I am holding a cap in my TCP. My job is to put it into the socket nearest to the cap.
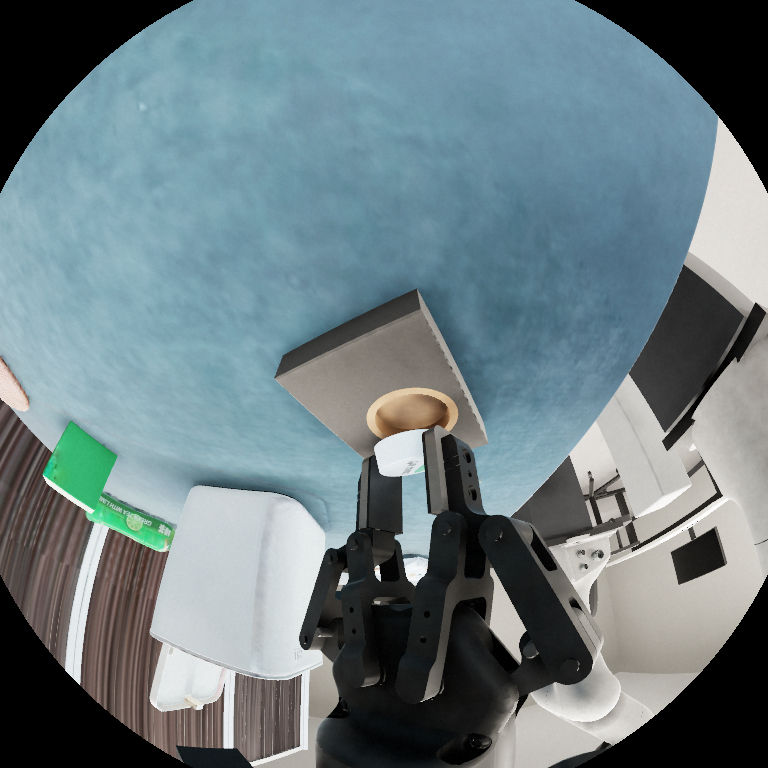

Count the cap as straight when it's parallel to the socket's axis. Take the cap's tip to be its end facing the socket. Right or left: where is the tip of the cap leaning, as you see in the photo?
left
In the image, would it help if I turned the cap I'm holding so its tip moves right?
Yes
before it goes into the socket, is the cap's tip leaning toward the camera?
yes
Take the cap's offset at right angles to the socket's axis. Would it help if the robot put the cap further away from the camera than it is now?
No
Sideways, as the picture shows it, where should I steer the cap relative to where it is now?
Further right
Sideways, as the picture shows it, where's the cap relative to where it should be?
Too far left
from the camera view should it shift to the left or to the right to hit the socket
to the right
